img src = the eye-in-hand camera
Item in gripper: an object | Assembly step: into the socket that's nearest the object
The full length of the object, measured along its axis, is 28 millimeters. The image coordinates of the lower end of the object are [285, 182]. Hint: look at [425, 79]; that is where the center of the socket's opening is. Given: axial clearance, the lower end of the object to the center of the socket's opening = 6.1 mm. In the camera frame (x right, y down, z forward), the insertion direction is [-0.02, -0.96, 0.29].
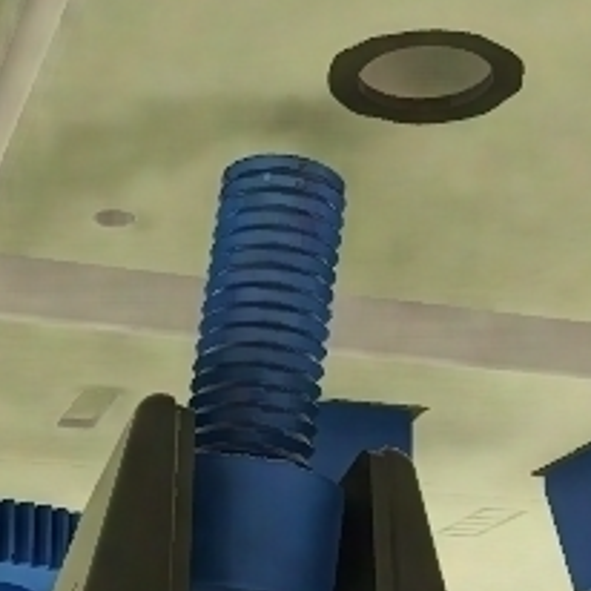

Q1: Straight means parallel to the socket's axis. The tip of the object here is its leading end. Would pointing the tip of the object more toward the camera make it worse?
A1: No
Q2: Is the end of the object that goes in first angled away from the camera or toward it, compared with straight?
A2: away
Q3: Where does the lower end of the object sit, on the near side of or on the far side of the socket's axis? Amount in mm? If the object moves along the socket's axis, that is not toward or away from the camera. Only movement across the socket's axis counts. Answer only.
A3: Far side, 2 mm
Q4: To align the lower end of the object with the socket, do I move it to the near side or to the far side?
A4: Near side
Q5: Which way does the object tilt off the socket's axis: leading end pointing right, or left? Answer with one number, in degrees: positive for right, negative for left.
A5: 7
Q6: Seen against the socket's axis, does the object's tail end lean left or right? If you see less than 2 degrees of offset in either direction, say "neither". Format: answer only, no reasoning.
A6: Left
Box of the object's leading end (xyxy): [222, 152, 348, 210]
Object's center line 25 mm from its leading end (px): [237, 555]
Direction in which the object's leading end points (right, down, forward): [0.11, -0.94, 0.31]
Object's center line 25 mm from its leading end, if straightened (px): [288, 559]
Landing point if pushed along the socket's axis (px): [284, 97]
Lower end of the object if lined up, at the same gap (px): [428, 165]
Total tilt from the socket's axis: 7 degrees
